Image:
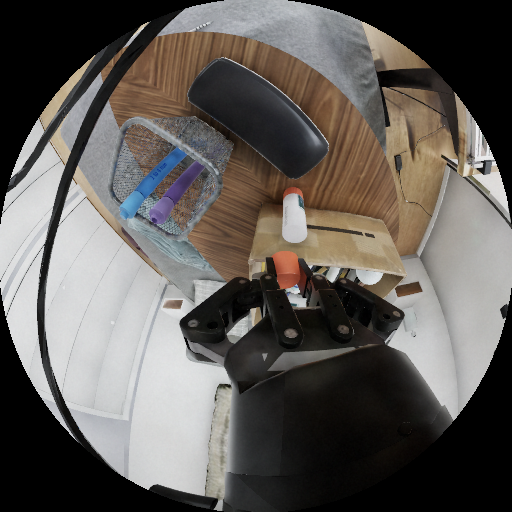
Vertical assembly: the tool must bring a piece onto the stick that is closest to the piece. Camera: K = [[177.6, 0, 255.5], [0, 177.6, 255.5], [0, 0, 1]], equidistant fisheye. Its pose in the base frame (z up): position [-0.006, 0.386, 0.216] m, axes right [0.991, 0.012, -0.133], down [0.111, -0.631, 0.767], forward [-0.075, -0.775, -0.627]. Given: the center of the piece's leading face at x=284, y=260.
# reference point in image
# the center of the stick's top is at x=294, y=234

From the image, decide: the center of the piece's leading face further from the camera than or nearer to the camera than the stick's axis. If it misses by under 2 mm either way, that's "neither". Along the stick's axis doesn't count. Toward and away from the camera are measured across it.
further
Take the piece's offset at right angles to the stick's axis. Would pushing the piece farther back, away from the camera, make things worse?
Yes
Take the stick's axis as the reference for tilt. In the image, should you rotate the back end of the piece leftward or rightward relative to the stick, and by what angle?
Leftward, 6°
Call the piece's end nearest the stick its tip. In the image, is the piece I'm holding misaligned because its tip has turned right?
No
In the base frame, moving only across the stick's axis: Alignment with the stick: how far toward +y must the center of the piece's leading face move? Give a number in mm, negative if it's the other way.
10.3
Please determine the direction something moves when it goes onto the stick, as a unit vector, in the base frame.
[0.00, 0.00, -1.00]
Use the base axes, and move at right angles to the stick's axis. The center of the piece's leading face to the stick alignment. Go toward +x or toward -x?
+x
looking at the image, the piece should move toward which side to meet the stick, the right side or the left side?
the right side
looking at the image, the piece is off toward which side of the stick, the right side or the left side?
the left side
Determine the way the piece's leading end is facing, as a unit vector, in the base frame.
[-0.10, -0.03, -0.99]
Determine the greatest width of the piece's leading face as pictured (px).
28 px
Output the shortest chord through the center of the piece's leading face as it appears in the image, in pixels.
18 px
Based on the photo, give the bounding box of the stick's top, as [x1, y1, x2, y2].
[282, 224, 307, 243]
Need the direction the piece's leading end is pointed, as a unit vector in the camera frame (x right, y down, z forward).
[0.03, -0.76, 0.65]
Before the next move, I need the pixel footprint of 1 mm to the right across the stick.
1.0
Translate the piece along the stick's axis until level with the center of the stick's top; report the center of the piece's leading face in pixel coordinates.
x=284, y=240
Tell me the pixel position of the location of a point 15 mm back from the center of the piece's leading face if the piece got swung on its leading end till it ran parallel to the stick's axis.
x=283, y=272
